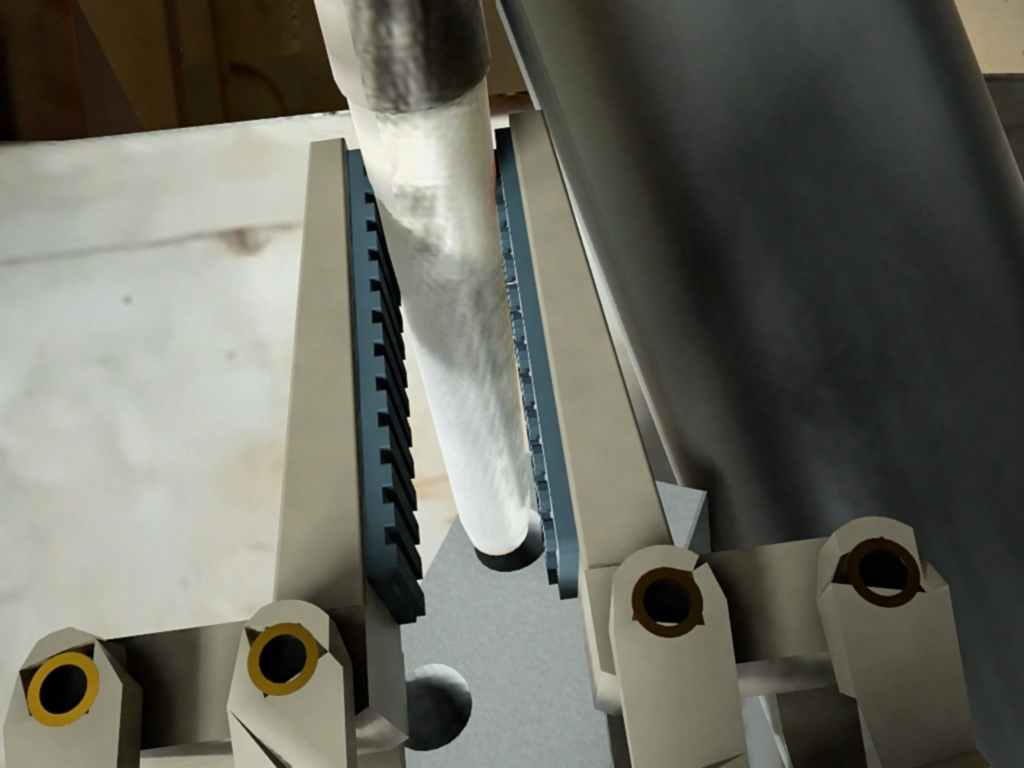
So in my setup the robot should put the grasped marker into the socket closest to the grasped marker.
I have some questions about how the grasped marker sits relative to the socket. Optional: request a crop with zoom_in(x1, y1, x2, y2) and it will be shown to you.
zoom_in(310, 310, 700, 700)
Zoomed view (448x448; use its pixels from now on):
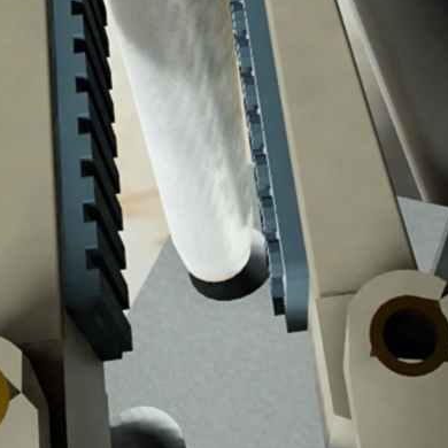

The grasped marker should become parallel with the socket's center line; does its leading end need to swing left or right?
right

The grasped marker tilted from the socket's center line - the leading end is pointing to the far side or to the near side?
far side

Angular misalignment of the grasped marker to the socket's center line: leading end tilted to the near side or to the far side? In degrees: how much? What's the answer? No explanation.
11° to the far side

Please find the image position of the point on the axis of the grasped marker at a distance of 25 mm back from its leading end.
(202, 184)

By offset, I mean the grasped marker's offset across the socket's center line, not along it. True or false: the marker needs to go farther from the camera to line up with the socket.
True

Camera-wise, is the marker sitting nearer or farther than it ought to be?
nearer

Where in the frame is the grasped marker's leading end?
(215, 251)

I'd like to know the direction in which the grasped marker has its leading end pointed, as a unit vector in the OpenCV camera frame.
[0.07, 0.57, 0.82]

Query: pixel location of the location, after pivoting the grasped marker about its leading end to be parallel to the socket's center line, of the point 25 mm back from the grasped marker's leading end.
(185, 166)

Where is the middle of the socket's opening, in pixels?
(229, 261)

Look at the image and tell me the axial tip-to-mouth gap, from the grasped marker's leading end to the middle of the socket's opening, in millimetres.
17.6

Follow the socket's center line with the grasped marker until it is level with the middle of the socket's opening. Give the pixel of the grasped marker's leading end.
(234, 301)
